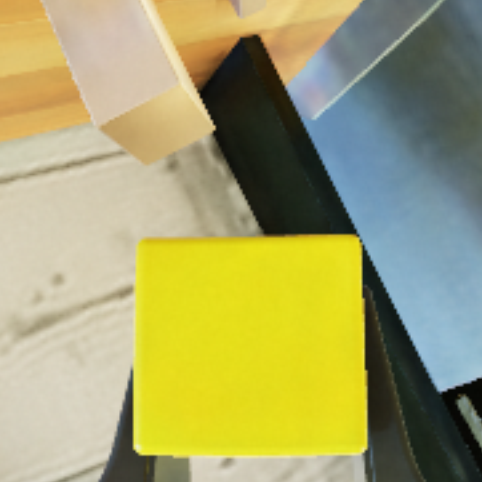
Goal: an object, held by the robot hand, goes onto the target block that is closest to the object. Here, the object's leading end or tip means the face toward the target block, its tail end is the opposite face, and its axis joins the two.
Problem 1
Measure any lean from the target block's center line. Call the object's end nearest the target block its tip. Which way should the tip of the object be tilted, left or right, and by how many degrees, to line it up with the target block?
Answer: Left, 26.0 degrees
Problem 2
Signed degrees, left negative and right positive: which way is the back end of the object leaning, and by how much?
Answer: -26.0°
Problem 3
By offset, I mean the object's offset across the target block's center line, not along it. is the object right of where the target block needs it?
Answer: yes
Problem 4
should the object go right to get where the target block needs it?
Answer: no
